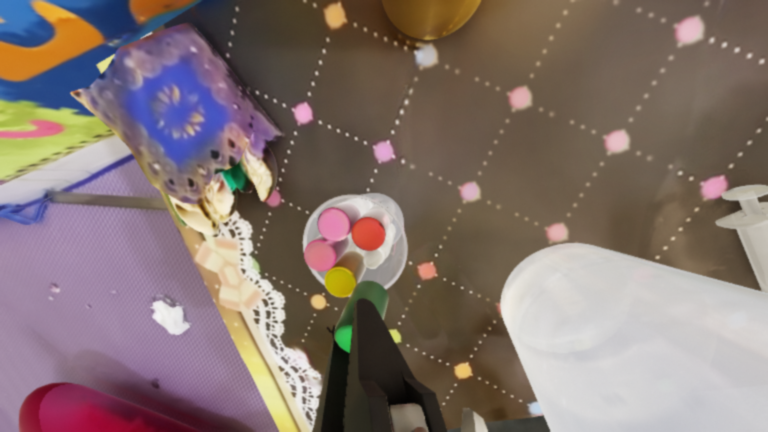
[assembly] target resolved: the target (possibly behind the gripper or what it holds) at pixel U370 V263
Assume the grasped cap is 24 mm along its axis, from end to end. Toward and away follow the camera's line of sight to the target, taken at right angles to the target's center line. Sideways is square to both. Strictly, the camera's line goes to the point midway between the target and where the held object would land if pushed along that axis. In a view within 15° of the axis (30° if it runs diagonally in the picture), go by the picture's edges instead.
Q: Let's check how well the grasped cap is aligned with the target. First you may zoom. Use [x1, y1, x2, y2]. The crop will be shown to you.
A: [320, 240, 420, 340]
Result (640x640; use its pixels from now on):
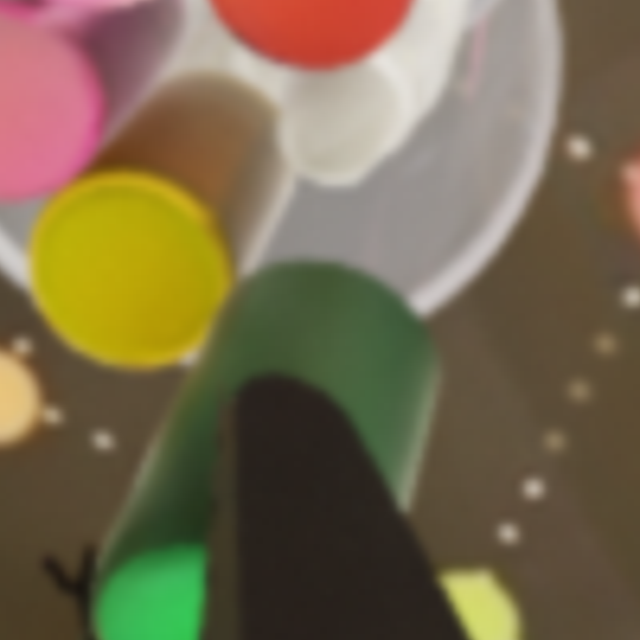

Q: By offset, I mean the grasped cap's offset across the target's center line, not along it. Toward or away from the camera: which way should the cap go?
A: Toward the camera

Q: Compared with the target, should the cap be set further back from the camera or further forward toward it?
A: Further forward

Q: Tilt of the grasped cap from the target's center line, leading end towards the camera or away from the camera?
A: towards

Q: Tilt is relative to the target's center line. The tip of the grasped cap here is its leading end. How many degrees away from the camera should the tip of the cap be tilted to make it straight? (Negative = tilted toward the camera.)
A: 12°

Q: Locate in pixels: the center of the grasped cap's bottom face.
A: (324, 355)

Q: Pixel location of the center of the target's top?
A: (323, 151)

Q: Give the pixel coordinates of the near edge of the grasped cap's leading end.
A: (360, 270)

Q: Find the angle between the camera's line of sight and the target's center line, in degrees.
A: 25 degrees

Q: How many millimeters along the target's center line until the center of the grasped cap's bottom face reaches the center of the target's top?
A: 15 mm

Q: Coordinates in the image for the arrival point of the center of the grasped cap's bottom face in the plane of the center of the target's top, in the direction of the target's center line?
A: (358, 257)

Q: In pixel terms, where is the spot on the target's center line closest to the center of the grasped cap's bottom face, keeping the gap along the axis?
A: (282, 235)
